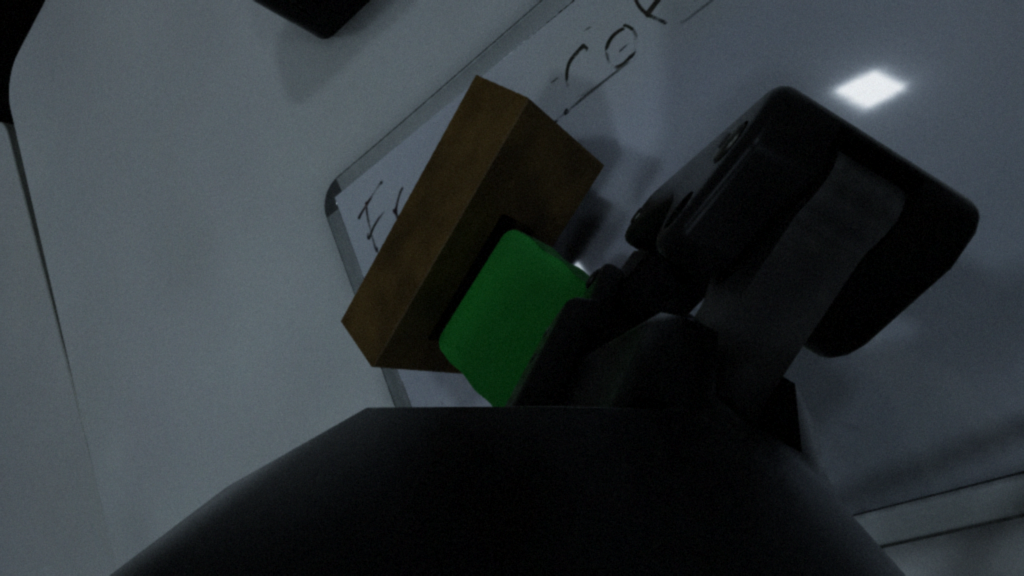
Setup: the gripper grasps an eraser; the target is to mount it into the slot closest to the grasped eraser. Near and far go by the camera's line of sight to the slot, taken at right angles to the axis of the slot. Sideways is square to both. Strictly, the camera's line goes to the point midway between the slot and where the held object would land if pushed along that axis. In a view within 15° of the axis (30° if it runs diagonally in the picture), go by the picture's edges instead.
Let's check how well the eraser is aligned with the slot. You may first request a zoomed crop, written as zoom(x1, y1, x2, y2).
zoom(340, 180, 580, 420)
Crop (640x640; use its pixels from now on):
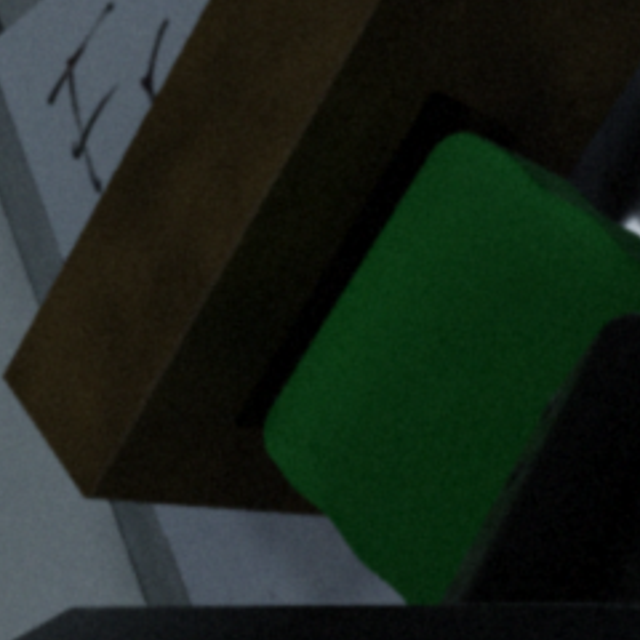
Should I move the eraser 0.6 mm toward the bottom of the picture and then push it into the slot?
No. That move goes the wrong way. Tilt the eraser's rear end 4° toward the viewer, pivoting on its leading end. Move the eraser 0.6 mm toward the top of the picture. Then slide it straight in.
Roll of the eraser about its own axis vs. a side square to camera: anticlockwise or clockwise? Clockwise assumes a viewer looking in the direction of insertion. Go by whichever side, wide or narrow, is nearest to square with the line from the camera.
Anticlockwise
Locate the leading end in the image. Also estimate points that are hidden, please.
(389, 292)
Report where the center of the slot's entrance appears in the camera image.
(379, 277)
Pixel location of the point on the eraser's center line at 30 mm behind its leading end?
(522, 414)
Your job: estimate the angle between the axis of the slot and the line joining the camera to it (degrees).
50°
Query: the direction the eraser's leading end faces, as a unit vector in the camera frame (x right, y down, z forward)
[-0.63, -0.55, 0.55]
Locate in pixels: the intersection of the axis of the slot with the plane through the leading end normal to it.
(391, 289)
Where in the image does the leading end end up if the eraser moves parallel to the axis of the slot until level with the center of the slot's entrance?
(377, 281)
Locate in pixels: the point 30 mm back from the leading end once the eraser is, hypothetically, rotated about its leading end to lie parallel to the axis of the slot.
(517, 410)
